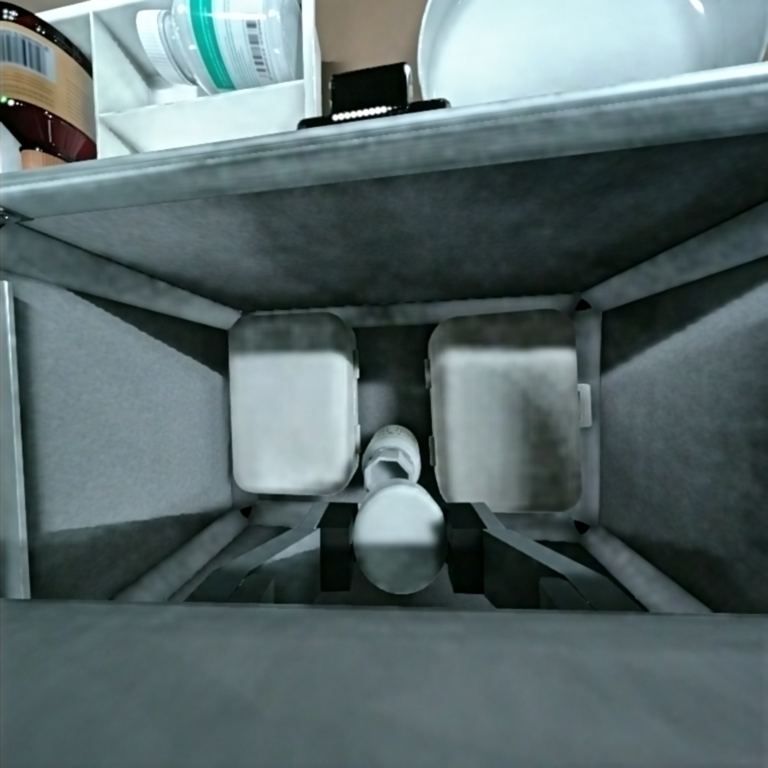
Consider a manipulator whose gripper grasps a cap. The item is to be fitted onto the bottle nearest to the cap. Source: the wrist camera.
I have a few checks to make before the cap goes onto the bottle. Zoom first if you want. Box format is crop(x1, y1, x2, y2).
crop(340, 410, 500, 570)
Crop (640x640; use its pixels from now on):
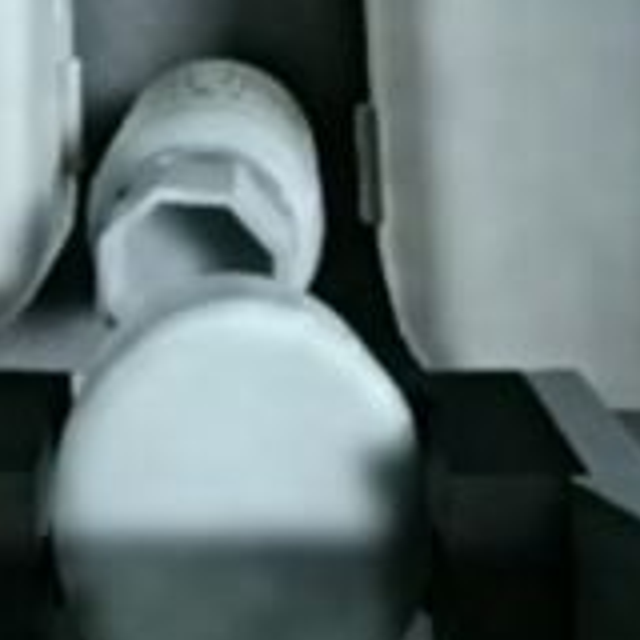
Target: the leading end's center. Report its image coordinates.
(233, 446)
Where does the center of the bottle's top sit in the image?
(191, 284)
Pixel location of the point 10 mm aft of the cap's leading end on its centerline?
(239, 489)
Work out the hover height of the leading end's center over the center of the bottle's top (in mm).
25.9 mm
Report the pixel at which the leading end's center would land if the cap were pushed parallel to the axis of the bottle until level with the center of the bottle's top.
(242, 310)
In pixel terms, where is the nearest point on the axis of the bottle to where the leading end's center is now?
(165, 412)
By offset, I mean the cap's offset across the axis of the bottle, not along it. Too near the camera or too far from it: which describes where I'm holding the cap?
Too far from it.
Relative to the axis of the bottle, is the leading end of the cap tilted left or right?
Left
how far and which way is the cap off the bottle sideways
6.5 mm right
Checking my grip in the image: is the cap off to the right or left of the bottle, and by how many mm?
Right, 6.5 mm
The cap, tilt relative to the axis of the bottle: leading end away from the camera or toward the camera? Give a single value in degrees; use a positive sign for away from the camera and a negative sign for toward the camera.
16
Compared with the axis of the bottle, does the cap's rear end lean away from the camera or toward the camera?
Toward
